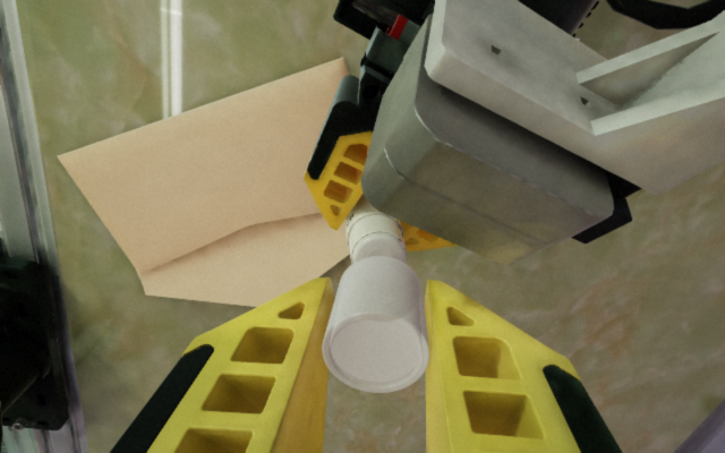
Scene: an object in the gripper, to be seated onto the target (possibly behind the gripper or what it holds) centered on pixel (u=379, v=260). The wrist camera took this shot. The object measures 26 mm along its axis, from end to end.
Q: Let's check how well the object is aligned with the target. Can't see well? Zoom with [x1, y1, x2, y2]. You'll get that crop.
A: [330, 150, 560, 380]
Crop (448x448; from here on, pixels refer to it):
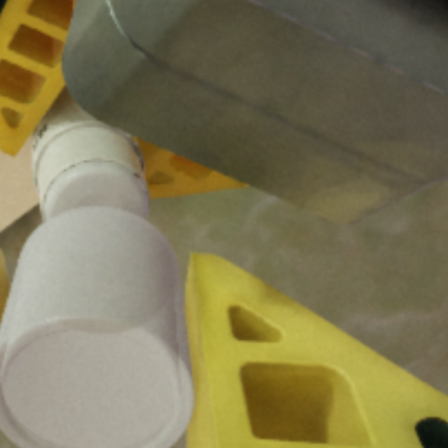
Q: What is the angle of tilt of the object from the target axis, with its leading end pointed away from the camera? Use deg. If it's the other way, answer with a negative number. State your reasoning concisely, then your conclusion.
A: Leading end at [98, 274]
20 mm back along its center line: [91, 364]
If it were straight, that would be at [111, 365]
The difference has a component of 2.8 px closer to the camera
At about 5.83 px/mm, that's 2.8 / 5.83 = 0.5 mm
Its rear end leans asin(0.5 / 20) = 1° that way, so its leading end points farther from the camera
Answer: 1
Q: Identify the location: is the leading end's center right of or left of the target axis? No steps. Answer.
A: Left
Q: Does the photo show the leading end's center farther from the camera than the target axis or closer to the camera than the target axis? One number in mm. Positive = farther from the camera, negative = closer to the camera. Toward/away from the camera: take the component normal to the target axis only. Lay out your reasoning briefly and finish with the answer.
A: Leading end at [98, 274], target at [96, 216]
Gap along the axis ≈ 27.9 mm
Pushed straight on, it lands at [85, 190]
Its miss has a component of 27.3 px closer to the camera
Scale that way ≈ 4.39 px/mm
Offset = 27.3 / 4.39 = 6.2 mm
Answer: -6.2
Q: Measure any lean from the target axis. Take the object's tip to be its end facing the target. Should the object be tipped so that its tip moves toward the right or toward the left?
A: Its tip should move toward the left.
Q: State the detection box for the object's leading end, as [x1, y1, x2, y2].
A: [18, 205, 179, 337]
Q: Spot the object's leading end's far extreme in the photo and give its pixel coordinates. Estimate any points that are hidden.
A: [108, 338]
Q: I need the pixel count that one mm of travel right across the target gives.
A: 5.0
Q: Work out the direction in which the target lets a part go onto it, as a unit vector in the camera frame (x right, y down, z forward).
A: [-0.04, -0.43, 0.90]
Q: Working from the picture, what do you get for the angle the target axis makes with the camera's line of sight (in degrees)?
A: 31°
